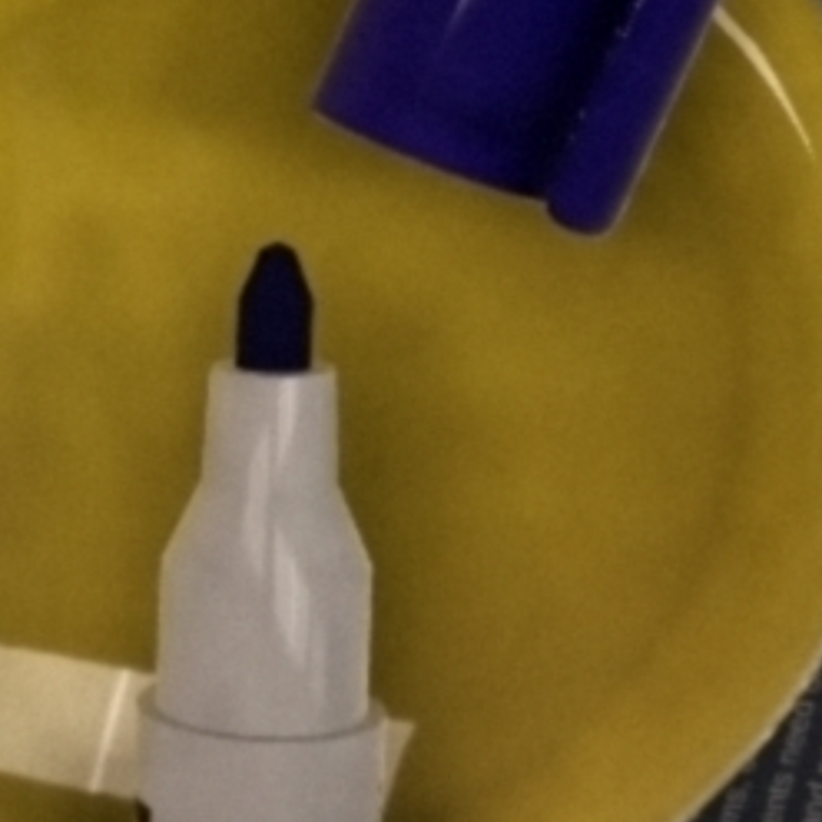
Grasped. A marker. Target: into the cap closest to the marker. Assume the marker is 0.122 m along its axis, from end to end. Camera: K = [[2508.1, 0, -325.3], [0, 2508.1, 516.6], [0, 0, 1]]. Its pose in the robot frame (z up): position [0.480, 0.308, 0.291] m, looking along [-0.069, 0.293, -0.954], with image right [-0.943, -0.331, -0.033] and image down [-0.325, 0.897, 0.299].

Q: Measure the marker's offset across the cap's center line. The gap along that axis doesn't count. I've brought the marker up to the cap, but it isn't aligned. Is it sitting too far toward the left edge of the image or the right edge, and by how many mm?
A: The left edge, 6.0 mm
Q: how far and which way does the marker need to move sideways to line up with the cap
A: 6.0 mm right
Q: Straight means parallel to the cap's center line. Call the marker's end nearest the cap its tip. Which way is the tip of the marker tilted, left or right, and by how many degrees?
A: Left, 21 degrees
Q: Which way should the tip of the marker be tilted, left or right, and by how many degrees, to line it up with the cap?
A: Right, 21 degrees
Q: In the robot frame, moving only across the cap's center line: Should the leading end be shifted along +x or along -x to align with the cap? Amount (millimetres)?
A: -x, 7.4 mm
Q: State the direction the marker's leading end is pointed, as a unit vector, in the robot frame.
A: [0.35, -0.93, -0.08]
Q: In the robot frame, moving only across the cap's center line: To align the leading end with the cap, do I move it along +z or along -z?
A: -z
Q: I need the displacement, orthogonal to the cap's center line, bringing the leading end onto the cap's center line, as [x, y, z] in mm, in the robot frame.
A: [-7.4, -0.1, -4.1]
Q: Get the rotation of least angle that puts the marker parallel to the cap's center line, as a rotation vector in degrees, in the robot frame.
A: [-6, 0, -20]
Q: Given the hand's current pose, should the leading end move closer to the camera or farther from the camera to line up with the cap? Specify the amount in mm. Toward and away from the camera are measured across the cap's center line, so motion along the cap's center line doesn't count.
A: Hard to tell from this view: somewhere between 2.0 mm farther and 13.0 mm farther. A closer look or another angle would help.
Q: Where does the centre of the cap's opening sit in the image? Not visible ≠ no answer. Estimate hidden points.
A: [429, 155]
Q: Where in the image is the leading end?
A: [278, 240]
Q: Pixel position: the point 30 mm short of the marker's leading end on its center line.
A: [259, 728]
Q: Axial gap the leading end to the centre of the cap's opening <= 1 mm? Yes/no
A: no
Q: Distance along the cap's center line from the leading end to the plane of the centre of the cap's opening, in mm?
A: 7.2 mm
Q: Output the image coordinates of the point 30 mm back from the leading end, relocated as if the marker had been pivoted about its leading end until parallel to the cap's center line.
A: [83, 684]
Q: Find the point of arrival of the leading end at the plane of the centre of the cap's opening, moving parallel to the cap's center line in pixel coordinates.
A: [328, 125]
